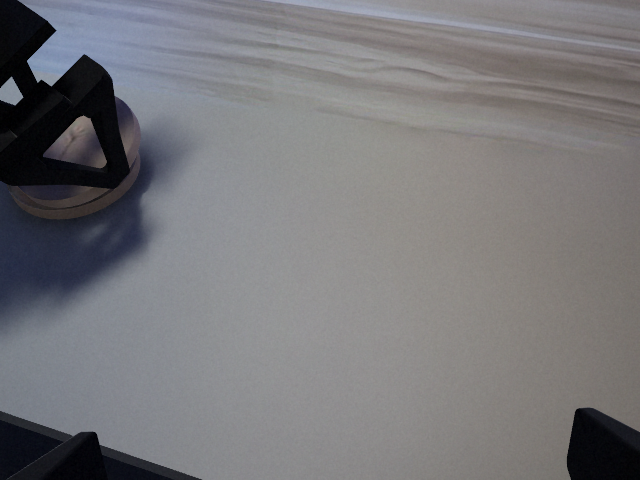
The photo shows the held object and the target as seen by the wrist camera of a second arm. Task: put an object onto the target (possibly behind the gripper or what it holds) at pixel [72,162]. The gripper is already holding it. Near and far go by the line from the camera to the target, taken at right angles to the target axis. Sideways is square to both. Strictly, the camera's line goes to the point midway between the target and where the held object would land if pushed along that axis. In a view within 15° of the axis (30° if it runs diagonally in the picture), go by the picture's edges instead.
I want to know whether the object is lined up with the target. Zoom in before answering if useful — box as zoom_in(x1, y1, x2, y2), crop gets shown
zoom_in(0, 40, 310, 350)
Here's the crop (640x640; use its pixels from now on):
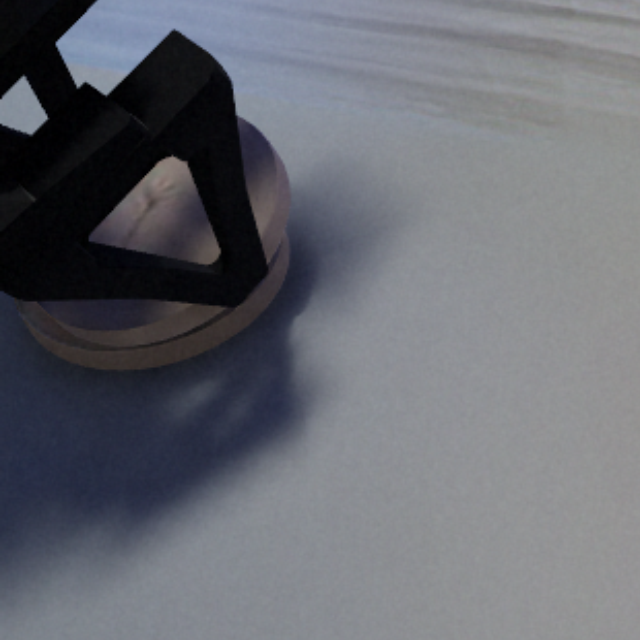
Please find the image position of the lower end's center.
(165, 231)
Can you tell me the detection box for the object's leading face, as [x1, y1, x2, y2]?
[41, 126, 292, 347]
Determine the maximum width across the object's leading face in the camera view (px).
277 px
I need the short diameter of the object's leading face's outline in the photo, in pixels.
188 px
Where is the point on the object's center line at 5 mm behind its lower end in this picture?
(156, 221)
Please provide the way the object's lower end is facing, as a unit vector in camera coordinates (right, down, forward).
[0.20, 0.46, 0.87]
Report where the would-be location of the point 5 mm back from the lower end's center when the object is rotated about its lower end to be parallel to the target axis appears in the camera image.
(159, 218)
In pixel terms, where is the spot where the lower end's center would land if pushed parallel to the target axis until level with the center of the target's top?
(177, 255)
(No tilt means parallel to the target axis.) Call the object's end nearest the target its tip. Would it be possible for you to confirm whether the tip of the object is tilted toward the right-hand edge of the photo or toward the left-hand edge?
It is tilted toward the right-hand edge.
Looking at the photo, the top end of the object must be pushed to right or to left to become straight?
right
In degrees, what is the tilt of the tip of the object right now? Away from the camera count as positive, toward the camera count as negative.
+4°
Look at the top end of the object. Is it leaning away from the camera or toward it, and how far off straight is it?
Toward the camera, 4 degrees
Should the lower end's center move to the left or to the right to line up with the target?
left
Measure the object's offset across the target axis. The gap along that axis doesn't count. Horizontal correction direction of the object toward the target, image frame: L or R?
L
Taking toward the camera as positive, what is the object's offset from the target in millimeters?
5.7 mm
